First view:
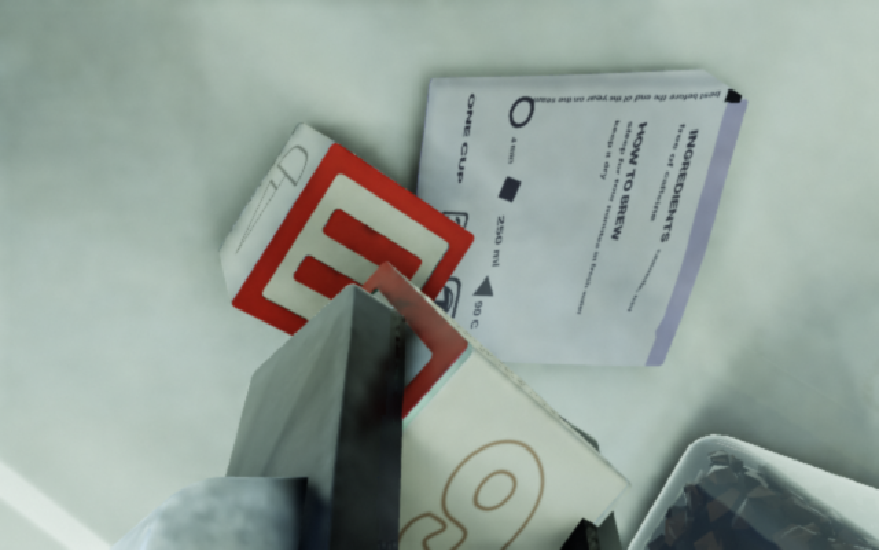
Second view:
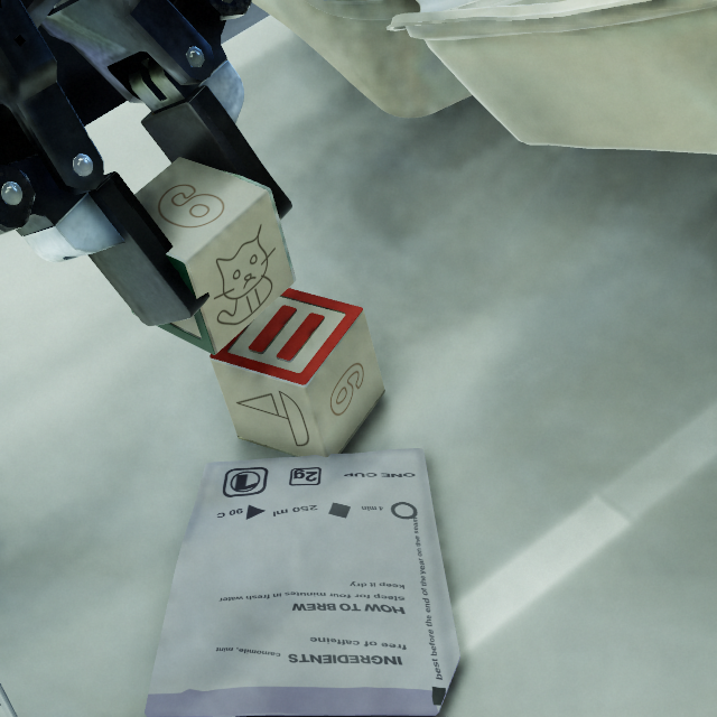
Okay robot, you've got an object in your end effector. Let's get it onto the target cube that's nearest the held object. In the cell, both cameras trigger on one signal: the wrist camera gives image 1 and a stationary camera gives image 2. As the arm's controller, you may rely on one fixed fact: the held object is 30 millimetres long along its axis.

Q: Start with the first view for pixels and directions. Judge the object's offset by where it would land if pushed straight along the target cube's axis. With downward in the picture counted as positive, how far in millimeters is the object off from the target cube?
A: +15 mm
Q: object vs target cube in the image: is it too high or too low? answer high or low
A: low
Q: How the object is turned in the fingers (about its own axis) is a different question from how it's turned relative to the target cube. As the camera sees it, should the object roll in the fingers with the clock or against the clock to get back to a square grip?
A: against the clock
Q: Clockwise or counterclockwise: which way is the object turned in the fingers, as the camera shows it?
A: clockwise
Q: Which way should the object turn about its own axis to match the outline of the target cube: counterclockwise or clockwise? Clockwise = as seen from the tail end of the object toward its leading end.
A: counterclockwise
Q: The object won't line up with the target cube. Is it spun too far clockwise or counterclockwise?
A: It's spun 9.7° too far clockwise.
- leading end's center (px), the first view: [389, 397]
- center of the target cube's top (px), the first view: [360, 269]
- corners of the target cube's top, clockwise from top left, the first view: [334, 139], [479, 236], [382, 382], [228, 306]
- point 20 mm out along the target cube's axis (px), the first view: [396, 314]
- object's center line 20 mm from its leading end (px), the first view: [435, 473]
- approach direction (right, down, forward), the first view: [-0.35, -0.31, 0.89]
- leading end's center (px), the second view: [214, 297]
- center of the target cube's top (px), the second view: [286, 331]
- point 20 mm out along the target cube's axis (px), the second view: [267, 273]
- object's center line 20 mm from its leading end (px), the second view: [194, 237]
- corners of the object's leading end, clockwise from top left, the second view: [131, 313], [213, 243], [297, 281], [215, 356]
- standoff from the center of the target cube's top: 16 mm
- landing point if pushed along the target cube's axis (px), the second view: [230, 342]
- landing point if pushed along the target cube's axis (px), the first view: [362, 353]
